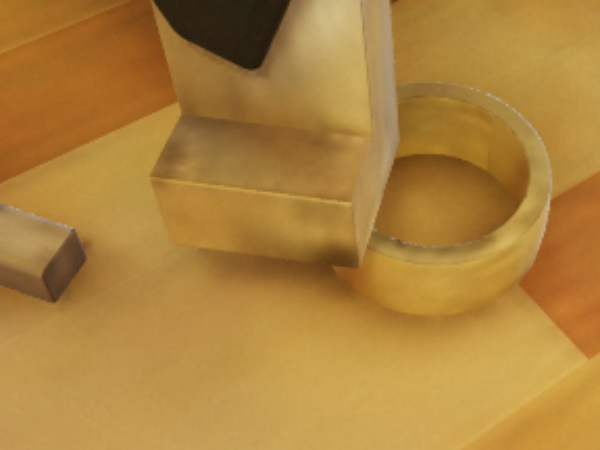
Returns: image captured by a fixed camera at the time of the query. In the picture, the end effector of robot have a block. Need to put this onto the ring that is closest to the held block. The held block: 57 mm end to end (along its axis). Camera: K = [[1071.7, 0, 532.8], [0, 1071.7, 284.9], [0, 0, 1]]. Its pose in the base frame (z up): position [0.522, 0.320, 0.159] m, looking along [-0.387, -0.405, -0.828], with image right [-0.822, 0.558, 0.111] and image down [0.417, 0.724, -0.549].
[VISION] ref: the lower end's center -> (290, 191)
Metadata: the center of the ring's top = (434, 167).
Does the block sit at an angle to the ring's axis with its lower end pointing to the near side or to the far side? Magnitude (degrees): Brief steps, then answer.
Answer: Lower end at (290, 191)
20 mm back along its center line: (272, 95)
If it were straight, that would be at (279, 105)
The difference has a component of 11.4 px to the far side
At about 5.1 px/mm, that's 11.4 / 5.1 = 2.2 mm
Its top leans asin(2.2 / 20) = 6° that way, so its lower end points to the near side
So: near side, 6 deg
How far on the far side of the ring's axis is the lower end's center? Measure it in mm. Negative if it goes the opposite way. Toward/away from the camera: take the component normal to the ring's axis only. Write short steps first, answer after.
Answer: Lower end at (290, 191), ring at (434, 167)
Gap along the axis ≈ 3.8 mm
Pushed straight on, it lands at (292, 205)
Its miss has a component of 36.1 px to the near side
Scale that way ≈ 4.71 px/mm
Offset = 36.1 / 4.71 = 7.7 mm
So: -7.7
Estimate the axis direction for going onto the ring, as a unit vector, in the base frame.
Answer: [0.00, 0.00, -1.00]
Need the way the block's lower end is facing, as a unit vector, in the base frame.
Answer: [0.01, 0.12, -0.99]
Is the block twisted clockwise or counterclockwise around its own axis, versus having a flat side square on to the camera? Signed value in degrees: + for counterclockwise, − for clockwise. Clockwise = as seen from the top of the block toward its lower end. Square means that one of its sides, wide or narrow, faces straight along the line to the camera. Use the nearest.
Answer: -23
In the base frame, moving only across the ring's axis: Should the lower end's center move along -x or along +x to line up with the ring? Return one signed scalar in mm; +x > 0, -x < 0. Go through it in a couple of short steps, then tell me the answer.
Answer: Move right ≈ 23.6 mm, along [-0.88, 0.47, 0.00]
Move to the far side ≈ 7.7 mm, along [-0.47, -0.88, 0.00]
x: 23.6 × -0.88 + 7.7 × -0.47 = -24.4 mm
So: -24.4
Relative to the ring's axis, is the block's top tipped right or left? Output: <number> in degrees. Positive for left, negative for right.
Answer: +3
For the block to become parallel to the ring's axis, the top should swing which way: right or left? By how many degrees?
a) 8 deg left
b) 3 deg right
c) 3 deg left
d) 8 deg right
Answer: b
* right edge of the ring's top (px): (552, 165)
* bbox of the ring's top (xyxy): [313, 80, 552, 265]
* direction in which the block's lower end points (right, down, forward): [-0.05, 0.64, 0.77]
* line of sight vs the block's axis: 45 deg
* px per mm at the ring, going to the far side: 4.6
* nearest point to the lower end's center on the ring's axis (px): (434, 152)
